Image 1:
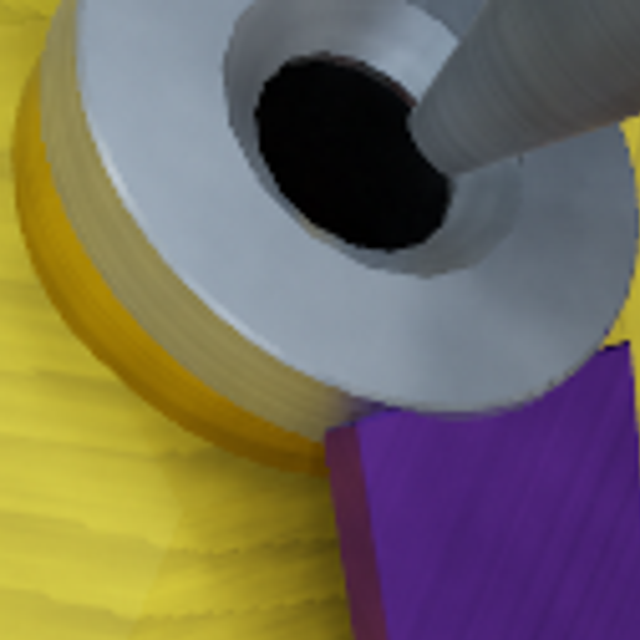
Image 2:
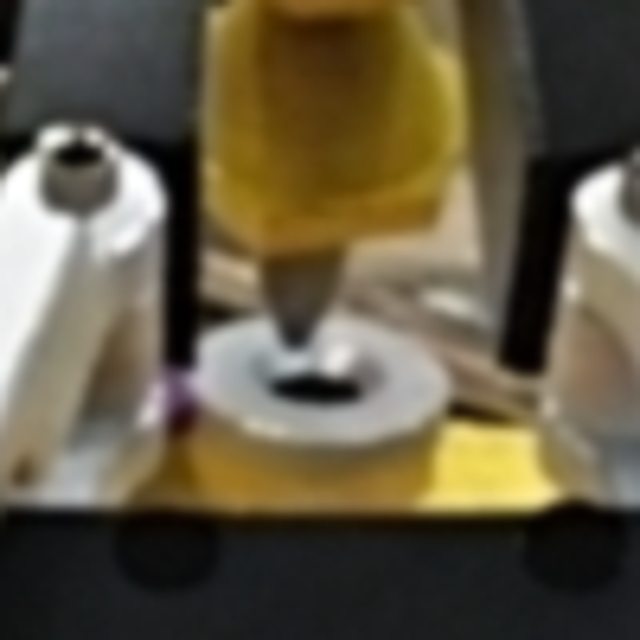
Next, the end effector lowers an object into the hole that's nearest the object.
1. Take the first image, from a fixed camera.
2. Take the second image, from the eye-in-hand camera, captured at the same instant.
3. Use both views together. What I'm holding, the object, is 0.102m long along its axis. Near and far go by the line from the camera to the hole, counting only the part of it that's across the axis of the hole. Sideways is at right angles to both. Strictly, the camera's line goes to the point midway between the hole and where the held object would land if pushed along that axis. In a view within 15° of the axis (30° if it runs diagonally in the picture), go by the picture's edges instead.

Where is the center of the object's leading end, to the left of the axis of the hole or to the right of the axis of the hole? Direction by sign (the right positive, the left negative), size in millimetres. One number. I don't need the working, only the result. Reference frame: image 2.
-2.9
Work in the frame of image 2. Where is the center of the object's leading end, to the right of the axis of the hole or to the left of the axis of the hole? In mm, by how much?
left, 2.9 mm
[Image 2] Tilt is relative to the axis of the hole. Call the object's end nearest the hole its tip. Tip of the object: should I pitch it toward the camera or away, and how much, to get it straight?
Toward, 24.4°
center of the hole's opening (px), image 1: [377, 127]
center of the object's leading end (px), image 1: [435, 143]
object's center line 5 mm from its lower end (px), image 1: [508, 88]
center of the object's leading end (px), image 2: [294, 340]
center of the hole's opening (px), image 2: [317, 373]
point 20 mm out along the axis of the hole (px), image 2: [331, 212]
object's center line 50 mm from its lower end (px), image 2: [323, 9]
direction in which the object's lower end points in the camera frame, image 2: [-0.09, 0.79, 0.61]
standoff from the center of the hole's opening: 3.8 mm
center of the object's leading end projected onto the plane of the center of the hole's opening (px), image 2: [292, 370]
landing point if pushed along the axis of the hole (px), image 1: [403, 180]
